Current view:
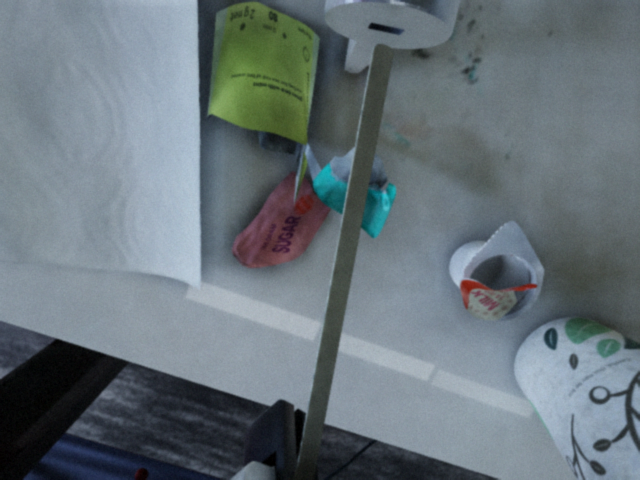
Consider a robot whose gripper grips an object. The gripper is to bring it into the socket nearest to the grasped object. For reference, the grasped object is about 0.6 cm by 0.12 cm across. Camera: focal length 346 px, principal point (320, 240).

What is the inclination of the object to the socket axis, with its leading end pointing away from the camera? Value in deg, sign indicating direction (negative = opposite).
10.4
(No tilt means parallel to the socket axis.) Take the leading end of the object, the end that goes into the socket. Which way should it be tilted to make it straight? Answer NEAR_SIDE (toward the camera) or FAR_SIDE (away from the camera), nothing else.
NEAR_SIDE
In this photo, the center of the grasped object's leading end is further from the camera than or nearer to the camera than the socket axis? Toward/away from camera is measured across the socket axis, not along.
nearer
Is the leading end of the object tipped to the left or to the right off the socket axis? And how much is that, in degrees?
0.6° left
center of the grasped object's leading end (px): (384, 45)
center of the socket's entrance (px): (386, 29)
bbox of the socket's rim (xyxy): [367, 22, 405, 35]
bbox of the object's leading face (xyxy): [373, 41, 394, 49]
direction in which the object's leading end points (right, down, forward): [0.17, -0.98, -0.09]
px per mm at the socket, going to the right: 3.5
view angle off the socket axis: 73.2°
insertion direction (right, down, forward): [0.16, -0.95, -0.27]
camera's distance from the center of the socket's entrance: 11.8 cm
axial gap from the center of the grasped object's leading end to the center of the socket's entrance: 5.6 mm
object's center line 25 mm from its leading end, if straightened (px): (366, 138)
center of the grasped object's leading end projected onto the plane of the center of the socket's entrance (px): (388, 22)
